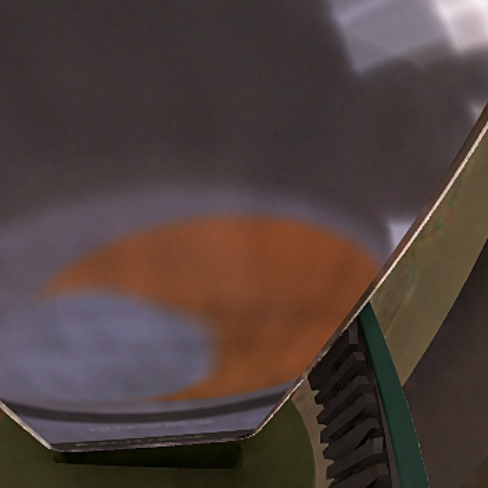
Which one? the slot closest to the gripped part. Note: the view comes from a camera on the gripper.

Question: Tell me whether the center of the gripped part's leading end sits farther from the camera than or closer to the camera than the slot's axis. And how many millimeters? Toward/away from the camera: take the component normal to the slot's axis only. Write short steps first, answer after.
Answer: Leading end at [151, 434], slot at [146, 453]
Gap along the axis ≈ 15.5 mm
Pushed straight in, it lands at [153, 453]
Its miss has a component of 0.6 px closer to the camera
Scale that way ≈ 2.17 px/mm
Offset = 0.6 / 2.17 = 0.3 mm
Final answer: 0.3 mm closer
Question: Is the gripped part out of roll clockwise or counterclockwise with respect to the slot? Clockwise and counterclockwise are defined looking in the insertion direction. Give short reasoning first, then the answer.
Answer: Across its leading end, its midline runs from [63, 439] to [239, 427]
Matched to the slot, that would run from [64, 429] to [239, 437]
So it's rolled about 7° counterclockwise
Final answer: Counterclockwise
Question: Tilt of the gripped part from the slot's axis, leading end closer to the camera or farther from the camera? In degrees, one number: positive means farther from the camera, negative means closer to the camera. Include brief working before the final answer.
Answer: If it were straight, the gripped part would be seen about 31° from end-on
It's seen about 14° from end-on
Its back end leans 31 - 14 = 17° closer to the camera, so its leading end points farther from the camera
Final answer: 17
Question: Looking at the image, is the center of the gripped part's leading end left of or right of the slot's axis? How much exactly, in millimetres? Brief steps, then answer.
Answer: Leading end at [151, 434], slot at [146, 453]
Gap along the axis ≈ 15.5 mm
Pushed straight in, it lands at [153, 453]
Its miss has a component of 6.5 px right
Scale that way ≈ 2.48 px/mm
Offset = 6.5 / 2.48 = 2.6 mm
Final answer: 2.6 mm right
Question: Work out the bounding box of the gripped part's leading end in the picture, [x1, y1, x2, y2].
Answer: [63, 415, 238, 452]
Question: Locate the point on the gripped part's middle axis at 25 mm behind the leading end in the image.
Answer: [150, 414]
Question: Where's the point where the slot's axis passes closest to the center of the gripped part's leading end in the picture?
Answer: [144, 434]
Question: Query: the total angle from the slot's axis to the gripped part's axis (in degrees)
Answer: 17
